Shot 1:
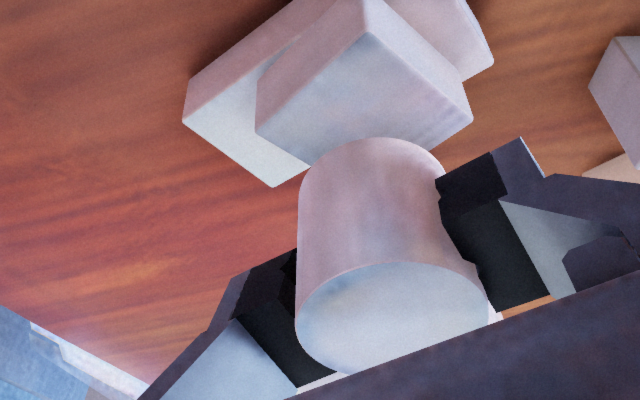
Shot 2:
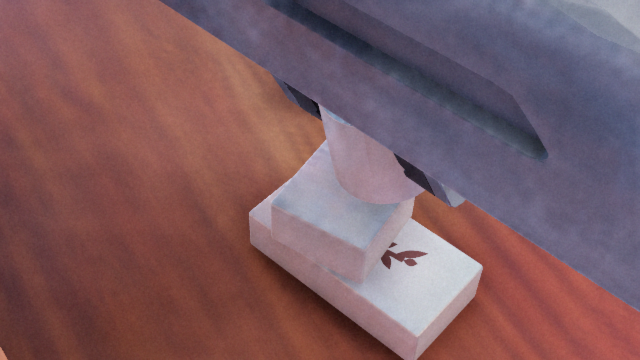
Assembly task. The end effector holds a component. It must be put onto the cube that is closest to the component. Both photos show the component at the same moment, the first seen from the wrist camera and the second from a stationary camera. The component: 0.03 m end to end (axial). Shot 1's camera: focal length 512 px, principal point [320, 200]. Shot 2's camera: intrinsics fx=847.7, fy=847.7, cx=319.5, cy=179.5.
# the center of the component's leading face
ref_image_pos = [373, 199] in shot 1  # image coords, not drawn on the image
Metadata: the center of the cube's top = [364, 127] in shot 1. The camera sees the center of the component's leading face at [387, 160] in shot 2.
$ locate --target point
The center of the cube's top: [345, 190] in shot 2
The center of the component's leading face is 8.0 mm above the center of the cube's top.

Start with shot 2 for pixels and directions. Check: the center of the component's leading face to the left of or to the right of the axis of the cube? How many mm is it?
10.4 mm right

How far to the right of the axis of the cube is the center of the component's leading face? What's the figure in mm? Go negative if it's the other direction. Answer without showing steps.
10.4

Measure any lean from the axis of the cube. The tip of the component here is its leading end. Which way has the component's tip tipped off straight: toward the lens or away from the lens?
Away from the lens, by 5°.

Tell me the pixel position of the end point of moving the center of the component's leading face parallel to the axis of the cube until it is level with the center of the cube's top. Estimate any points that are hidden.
[384, 180]

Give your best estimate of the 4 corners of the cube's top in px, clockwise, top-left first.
[327, 136], [419, 179], [365, 252], [268, 202]

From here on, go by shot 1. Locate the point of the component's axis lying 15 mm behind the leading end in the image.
[381, 255]

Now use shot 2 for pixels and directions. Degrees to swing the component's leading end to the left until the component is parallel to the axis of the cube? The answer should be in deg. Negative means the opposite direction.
10

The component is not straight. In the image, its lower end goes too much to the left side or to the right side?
right

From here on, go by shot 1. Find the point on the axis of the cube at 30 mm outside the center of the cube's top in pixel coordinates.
[383, 266]

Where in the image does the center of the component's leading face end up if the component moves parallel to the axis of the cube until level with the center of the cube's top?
[369, 168]

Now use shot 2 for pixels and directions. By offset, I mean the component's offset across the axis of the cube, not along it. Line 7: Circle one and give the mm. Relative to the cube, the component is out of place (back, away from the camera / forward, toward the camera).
Back, away from the camera, 5.1 mm

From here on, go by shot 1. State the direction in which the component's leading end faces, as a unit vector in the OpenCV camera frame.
[-0.01, -0.65, 0.76]

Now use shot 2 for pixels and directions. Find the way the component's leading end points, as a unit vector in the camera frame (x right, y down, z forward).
[0.16, 0.61, 0.78]

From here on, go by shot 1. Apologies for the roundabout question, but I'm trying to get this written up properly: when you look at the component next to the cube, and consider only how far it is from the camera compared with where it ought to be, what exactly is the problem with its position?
It's too far from the camera

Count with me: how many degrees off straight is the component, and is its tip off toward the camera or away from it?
11 degrees, away from the camera.
